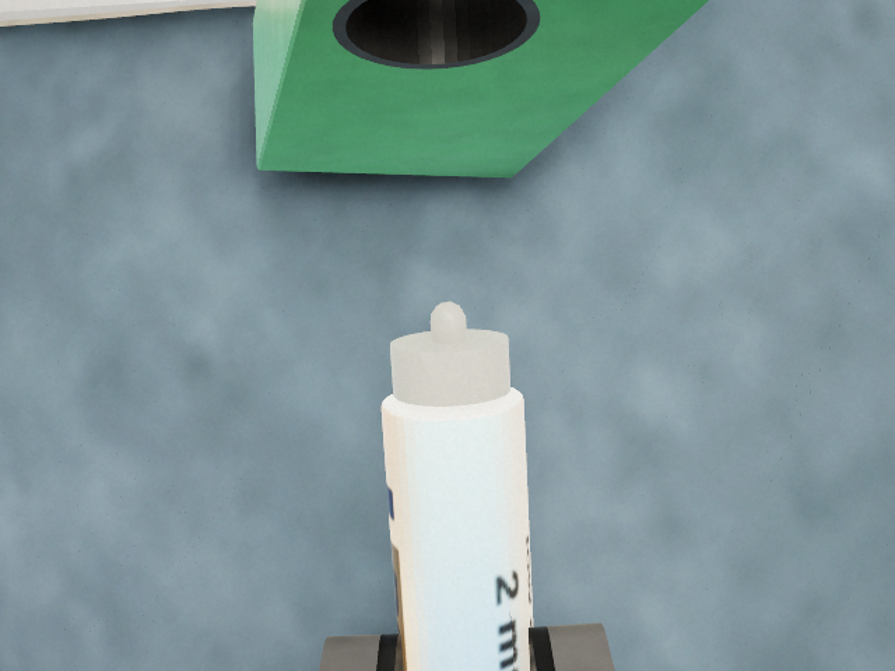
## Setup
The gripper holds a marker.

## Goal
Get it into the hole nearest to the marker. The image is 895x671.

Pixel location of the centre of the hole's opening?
(436, 27)

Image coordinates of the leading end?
(447, 301)

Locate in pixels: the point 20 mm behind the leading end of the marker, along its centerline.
(458, 510)

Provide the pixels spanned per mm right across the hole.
10.0

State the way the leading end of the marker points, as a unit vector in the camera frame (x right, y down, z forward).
[-0.06, -0.98, -0.19]

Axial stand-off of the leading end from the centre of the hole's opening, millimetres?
28.8 mm

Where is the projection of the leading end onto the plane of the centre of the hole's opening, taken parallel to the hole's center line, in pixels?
(430, 2)

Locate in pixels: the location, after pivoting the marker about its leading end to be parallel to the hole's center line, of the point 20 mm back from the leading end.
(459, 526)

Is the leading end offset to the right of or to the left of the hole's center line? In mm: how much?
0.4 mm left

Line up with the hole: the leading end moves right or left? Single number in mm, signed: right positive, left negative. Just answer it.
0.4

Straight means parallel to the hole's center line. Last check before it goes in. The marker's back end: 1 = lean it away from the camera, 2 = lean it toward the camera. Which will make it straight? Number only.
2

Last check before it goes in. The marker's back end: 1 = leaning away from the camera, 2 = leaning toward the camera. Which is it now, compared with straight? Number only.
1

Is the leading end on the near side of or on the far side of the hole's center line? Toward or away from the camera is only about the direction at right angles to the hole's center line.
near side

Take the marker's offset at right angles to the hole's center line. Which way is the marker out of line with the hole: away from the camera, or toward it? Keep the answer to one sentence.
It is out of line toward the camera.
